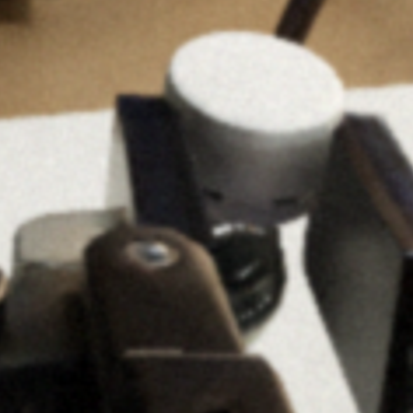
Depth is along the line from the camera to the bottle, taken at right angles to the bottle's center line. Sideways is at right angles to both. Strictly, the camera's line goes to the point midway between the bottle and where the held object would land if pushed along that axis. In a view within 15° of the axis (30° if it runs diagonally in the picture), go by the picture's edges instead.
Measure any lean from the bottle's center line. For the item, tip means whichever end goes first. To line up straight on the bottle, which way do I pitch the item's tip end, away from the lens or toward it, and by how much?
Away from the lens, 15°

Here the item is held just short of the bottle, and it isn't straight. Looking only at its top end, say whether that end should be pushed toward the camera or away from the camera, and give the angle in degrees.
Toward the camera, 15°

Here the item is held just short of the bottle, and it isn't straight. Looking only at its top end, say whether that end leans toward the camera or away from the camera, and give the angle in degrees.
Away from the camera, 15°

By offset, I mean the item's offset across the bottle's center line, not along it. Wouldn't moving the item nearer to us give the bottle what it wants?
No

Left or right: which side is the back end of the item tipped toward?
Left

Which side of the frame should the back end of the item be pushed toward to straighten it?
Right

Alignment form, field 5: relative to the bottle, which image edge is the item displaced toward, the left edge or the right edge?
Left edge

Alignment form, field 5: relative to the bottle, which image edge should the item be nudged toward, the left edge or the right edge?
Right edge
